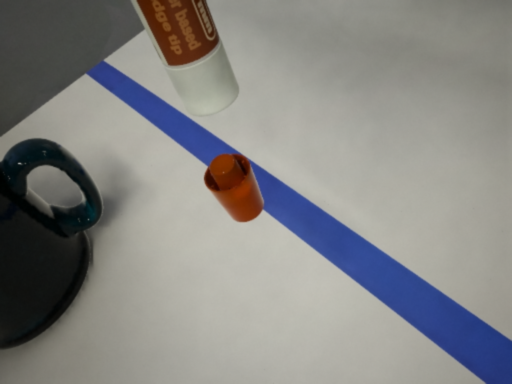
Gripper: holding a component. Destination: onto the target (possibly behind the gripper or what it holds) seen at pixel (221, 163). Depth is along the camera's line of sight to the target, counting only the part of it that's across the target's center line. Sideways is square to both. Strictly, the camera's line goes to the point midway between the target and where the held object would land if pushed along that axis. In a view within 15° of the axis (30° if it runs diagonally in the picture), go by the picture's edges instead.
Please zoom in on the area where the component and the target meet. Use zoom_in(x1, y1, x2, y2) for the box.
zoom_in(100, 0, 350, 250)
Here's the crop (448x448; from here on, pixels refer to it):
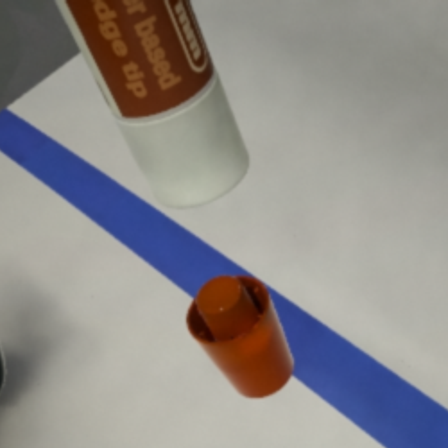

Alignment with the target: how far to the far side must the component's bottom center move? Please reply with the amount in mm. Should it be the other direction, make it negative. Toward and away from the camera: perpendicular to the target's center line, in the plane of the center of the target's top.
3.8

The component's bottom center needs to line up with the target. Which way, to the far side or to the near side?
Far side

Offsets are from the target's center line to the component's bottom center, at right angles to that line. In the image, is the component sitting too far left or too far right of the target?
Right

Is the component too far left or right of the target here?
right

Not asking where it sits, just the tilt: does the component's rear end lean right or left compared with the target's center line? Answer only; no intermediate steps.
Right

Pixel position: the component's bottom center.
(200, 175)

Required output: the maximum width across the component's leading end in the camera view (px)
104

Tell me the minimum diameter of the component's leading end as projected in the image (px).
56

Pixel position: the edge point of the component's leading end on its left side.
(153, 197)

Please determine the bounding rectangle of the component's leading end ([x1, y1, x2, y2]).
[152, 143, 250, 209]

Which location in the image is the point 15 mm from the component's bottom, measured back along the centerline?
(166, 97)

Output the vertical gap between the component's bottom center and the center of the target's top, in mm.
29.5

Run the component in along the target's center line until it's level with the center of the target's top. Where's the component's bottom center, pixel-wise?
(256, 287)

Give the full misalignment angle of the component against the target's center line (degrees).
4.7
